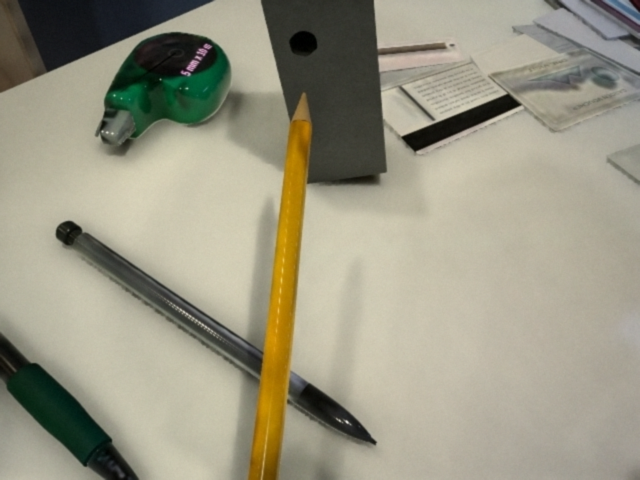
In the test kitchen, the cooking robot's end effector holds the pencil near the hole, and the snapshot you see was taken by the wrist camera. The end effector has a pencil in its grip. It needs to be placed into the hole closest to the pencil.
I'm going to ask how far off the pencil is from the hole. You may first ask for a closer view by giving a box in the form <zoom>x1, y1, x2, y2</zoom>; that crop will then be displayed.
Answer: <zoom>180, 0, 400, 220</zoom>
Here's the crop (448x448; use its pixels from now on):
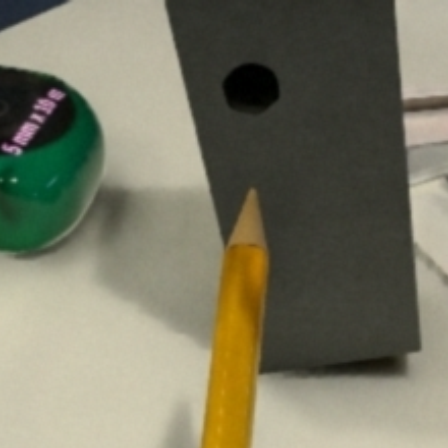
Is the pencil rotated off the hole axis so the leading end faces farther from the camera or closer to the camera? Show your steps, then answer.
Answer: If it were straight, the pencil would be seen about 35° from end-on
It's seen about 49° from end-on
Its rear end leans 49 - 35 = 14° farther from the camera, so its leading end points closer to the camera
So: closer
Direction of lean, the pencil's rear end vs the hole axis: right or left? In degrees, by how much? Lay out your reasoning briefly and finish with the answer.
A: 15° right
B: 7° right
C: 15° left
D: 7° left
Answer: Leading end at [253, 189]
30 mm back along its center line: [237, 341]
If it were straight, that would be at [259, 311]
The difference has a component of 24.6 px left
At about 6.69 px/mm, that's 24.6 / 6.69 = 3.7 mm
Its rear end leans asin(3.7 / 30) = 7° that way, so its leading end points right
So: D
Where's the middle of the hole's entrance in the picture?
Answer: [251, 89]
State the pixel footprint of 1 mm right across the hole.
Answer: 5.6
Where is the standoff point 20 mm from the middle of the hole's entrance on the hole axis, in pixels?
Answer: [254, 154]
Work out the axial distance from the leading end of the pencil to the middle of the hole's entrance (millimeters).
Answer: 27.1 mm
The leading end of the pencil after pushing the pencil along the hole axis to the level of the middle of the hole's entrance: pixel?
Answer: [248, 99]
